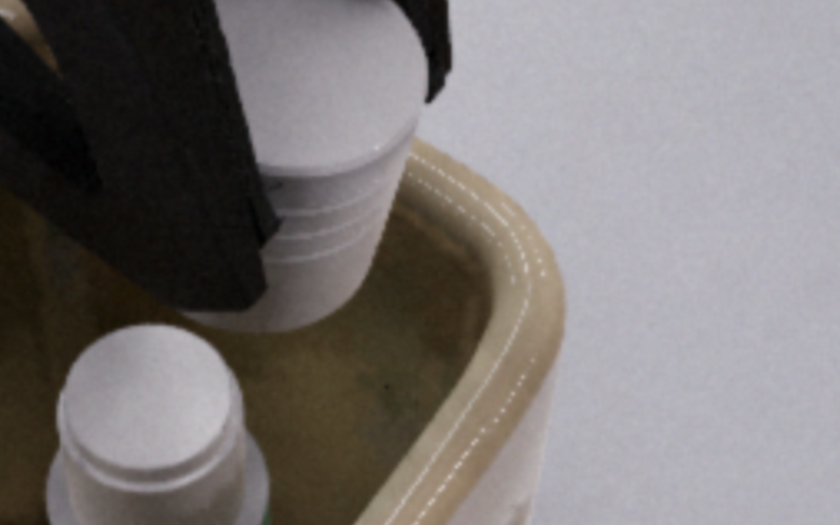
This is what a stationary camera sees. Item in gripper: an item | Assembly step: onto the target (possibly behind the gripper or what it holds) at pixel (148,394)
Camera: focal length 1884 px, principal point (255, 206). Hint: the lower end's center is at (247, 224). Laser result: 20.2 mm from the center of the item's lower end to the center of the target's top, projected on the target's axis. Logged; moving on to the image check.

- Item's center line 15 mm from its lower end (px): (268, 127)
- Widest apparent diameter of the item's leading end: 260 px
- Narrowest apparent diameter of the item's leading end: 209 px
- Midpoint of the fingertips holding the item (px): (308, 174)
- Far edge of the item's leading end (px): (239, 122)
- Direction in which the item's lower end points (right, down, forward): [-0.13, 0.59, 0.80]
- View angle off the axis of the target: 32 deg
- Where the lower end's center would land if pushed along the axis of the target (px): (249, 341)
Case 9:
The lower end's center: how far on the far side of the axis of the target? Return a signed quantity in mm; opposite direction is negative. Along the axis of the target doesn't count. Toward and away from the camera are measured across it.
6
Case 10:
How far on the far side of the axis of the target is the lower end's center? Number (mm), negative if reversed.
6
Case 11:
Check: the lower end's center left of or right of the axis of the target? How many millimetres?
11 mm right
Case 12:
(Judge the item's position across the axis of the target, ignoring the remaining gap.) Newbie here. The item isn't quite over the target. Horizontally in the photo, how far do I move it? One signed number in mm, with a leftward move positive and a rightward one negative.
+11 mm
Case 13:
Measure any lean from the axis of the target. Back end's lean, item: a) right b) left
a
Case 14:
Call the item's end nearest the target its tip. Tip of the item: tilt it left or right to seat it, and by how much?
Right by 8°
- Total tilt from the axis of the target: 8 deg
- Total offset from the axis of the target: 12 mm
